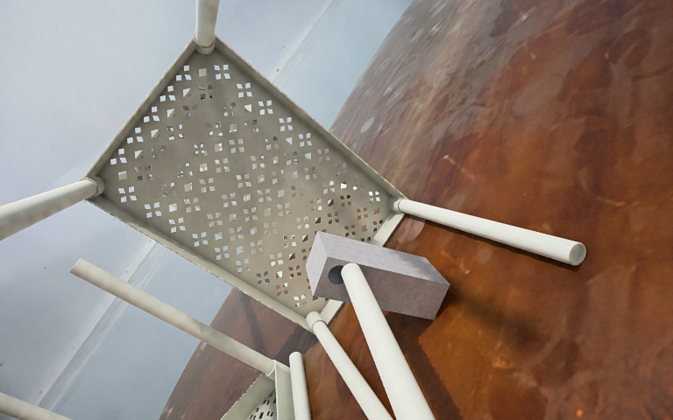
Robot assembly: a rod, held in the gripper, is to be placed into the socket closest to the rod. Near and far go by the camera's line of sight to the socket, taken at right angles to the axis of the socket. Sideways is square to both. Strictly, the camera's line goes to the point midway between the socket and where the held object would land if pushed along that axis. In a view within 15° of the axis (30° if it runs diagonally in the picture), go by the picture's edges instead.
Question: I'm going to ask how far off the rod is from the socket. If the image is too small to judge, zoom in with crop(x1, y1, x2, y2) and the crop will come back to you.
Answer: crop(300, 240, 400, 340)
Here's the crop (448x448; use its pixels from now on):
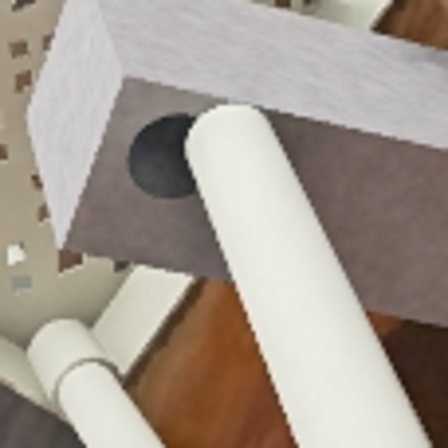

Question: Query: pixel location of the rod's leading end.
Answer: (229, 143)

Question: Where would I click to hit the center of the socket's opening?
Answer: (174, 157)

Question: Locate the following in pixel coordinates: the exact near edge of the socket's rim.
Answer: (157, 118)

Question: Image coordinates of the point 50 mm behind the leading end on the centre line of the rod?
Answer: (299, 301)

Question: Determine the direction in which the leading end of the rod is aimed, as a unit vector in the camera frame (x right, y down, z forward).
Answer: [-0.17, -0.32, 0.93]

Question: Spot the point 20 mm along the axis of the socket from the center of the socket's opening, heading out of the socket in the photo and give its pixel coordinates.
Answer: (198, 215)

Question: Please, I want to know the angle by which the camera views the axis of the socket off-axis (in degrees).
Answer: 31°

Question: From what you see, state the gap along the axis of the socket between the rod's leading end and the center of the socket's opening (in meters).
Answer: 0.0002 m

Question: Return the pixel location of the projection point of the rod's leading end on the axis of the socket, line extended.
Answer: (175, 157)

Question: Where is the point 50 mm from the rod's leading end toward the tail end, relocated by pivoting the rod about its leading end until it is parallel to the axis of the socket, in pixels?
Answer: (305, 304)

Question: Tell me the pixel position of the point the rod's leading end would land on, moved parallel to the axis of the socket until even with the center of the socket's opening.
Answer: (229, 143)

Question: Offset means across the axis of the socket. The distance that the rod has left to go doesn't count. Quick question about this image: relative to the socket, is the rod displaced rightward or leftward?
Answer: It's displaced rightward.

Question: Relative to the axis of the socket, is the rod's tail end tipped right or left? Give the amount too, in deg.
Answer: left, 1°

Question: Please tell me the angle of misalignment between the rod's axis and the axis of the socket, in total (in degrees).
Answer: 1°
